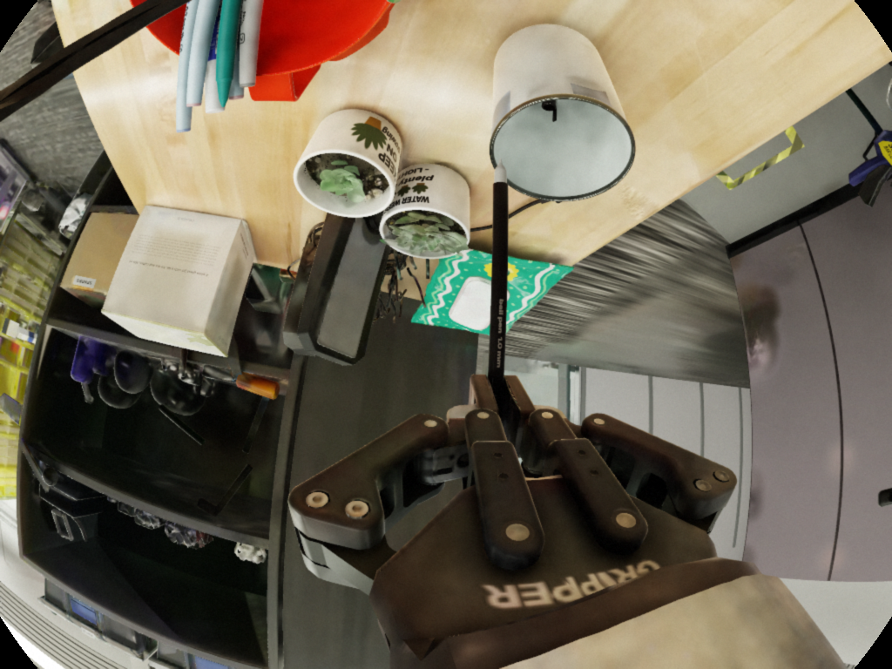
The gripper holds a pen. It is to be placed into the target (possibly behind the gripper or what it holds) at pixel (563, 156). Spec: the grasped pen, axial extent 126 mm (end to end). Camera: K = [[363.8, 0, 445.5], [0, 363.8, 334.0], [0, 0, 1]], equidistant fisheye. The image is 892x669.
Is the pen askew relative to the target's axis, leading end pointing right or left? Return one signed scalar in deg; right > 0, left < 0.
1
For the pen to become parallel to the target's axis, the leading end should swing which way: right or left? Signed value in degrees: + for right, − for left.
-1
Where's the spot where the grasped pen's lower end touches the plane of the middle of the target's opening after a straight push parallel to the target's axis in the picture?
(500, 154)
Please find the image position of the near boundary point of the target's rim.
(563, 99)
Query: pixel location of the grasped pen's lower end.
(500, 158)
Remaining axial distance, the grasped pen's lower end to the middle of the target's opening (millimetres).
2.7 mm
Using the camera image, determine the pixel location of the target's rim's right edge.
(631, 158)
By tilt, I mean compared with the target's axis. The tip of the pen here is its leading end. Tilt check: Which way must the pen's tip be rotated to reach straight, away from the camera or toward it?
The tip must be rotated 18° away from the camera.
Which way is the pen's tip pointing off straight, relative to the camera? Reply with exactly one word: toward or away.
toward
